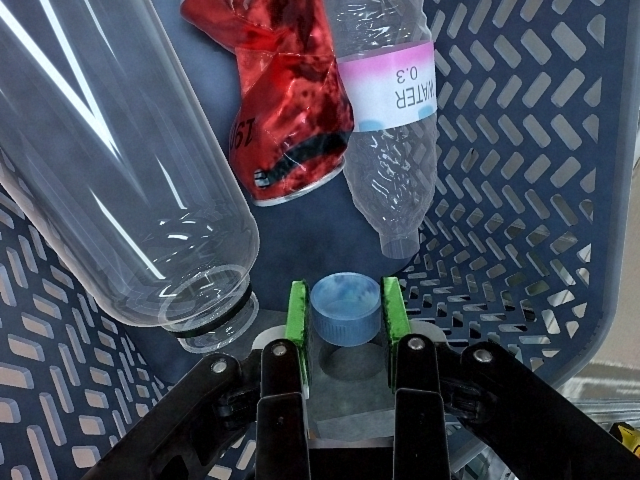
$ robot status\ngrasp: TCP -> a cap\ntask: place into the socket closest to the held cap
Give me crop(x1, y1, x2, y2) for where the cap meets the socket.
crop(280, 260, 450, 430)
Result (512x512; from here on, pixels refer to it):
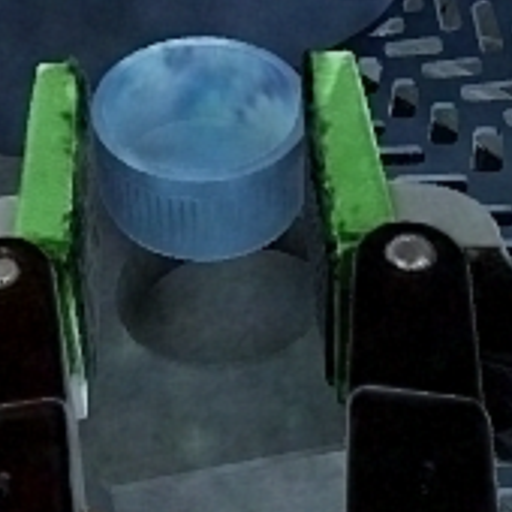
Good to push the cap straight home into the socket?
Not yet. Swing the cap's tail end 8° left and 8° away from the camera, pivoting on its leading end. Move the cap 2 mm away from the camera. Then push it straight in.
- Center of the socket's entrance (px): (224, 278)
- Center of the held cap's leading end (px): (203, 188)
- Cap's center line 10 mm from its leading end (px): (201, 137)
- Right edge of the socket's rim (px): (334, 254)
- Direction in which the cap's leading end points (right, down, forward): [0.07, 0.84, 0.54]
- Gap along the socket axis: 20 mm
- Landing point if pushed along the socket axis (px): (226, 289)
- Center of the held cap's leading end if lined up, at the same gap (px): (202, 177)
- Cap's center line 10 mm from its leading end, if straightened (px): (190, 132)
